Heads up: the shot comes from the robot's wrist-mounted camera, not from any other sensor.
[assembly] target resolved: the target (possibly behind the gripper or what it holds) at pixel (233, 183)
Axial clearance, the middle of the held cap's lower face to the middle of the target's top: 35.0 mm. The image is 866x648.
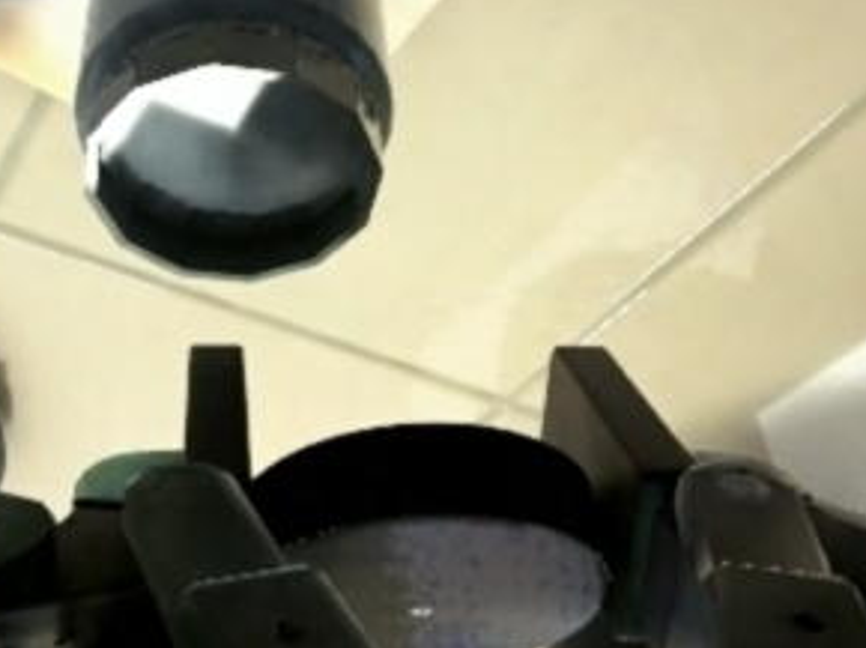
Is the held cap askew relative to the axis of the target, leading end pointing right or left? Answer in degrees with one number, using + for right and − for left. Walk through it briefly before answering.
Leading end at (410, 515)
10 mm back along its center line: (418, 590)
If it were straight, that would be at (417, 588)
The difference has a component of 1.3 px right
At about 8.46 px/mm, that's 1.3 / 8.46 = 0.2 mm
Its rear end leans asin(0.2 / 10) = 1° that way, so its leading end points left
So: -1

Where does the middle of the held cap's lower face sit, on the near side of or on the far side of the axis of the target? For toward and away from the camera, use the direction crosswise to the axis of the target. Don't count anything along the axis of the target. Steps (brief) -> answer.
Leading end at (410, 515), target at (233, 183)
Gap along the axis ≈ 35.0 mm
Pushed straight on, it lands at (391, 301)
Its miss has a component of 124.3 px to the far side
Scale that way ≈ 5.07 px/mm
Offset = 124.3 / 5.07 = 24.5 mm
So: far side

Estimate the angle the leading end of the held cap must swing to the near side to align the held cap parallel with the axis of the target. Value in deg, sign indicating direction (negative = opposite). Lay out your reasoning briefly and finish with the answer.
If it were straight, the held cap would be seen about 60° from end-on
It's seen about 62° from end-on
Its rear end leans 62 - 60 = 2° to the far side, so its leading end points to the near side
So: -2
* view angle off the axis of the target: 44°
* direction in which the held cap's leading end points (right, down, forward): [-0.01, -0.80, 0.60]
